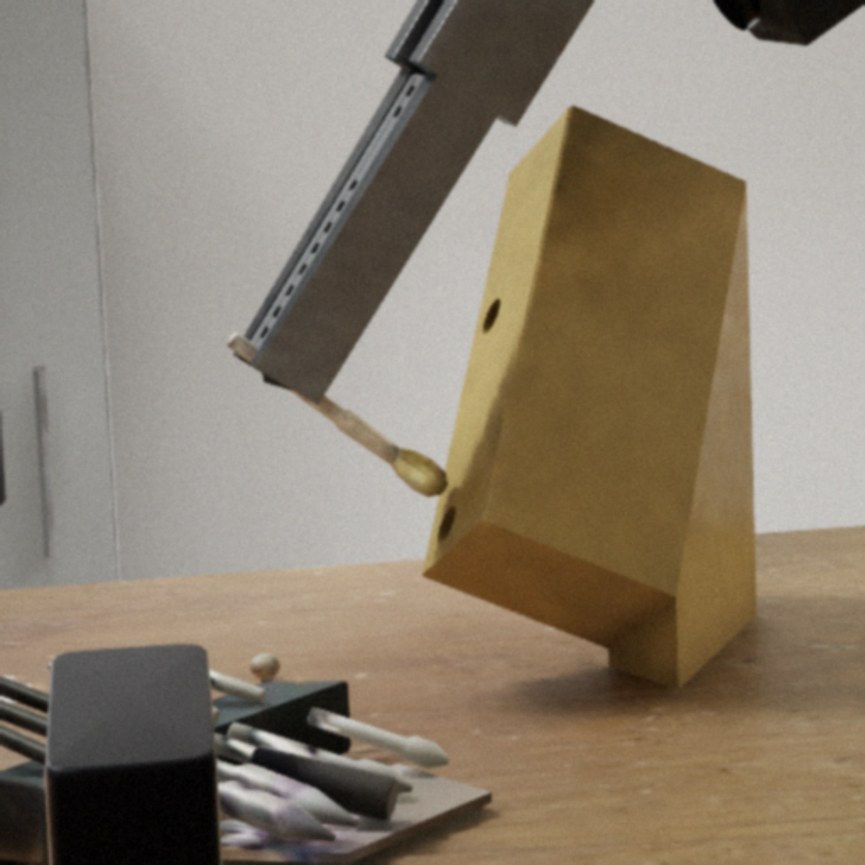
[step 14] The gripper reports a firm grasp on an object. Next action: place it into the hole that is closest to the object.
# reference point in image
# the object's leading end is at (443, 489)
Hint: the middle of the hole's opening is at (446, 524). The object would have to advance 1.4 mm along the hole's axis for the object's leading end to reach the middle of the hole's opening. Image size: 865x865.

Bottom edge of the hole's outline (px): (439, 542)
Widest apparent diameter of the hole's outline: 40 px
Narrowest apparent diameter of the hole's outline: 11 px
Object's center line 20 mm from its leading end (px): (351, 423)
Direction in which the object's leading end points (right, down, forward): [0.76, 0.55, 0.35]
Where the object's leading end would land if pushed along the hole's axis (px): (450, 492)
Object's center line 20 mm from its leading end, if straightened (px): (335, 446)
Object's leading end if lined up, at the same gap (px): (438, 521)
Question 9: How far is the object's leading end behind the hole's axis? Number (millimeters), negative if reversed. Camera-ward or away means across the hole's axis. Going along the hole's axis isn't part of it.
4.5
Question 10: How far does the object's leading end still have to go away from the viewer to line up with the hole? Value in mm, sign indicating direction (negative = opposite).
-4.5
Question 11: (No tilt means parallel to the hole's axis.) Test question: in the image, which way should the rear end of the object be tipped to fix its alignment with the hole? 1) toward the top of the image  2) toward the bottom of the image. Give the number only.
2
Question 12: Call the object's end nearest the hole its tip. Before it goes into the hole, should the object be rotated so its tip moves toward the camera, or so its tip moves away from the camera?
It should be rotated so its tip moves toward the camera.
